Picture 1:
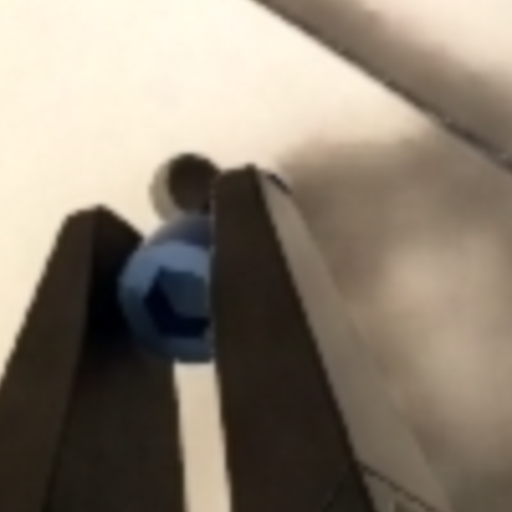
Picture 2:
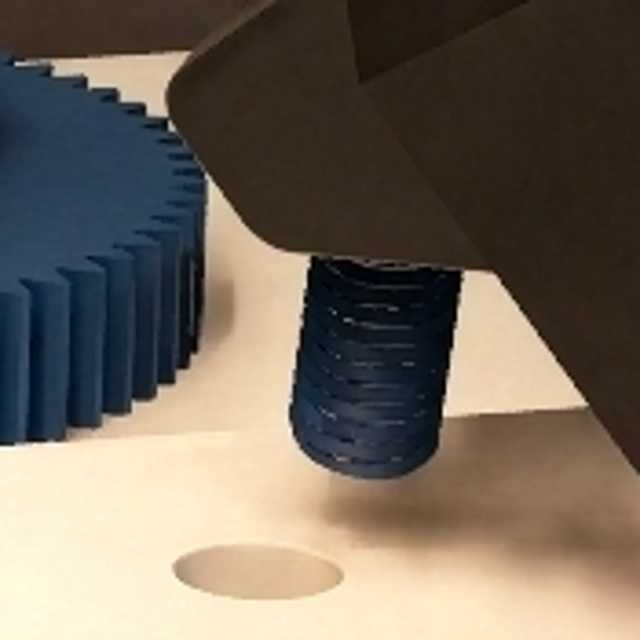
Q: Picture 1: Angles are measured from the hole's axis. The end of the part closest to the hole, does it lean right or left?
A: It leans right.
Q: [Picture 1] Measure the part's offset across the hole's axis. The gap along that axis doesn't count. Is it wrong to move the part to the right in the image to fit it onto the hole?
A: Yes
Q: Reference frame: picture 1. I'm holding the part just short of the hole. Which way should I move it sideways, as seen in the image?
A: Left.
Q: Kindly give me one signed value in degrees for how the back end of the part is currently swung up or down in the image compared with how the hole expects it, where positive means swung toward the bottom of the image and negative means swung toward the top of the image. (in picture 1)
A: +14°
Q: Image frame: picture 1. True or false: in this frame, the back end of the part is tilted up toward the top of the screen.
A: False
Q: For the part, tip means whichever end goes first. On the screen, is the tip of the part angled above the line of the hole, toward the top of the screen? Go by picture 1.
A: Yes
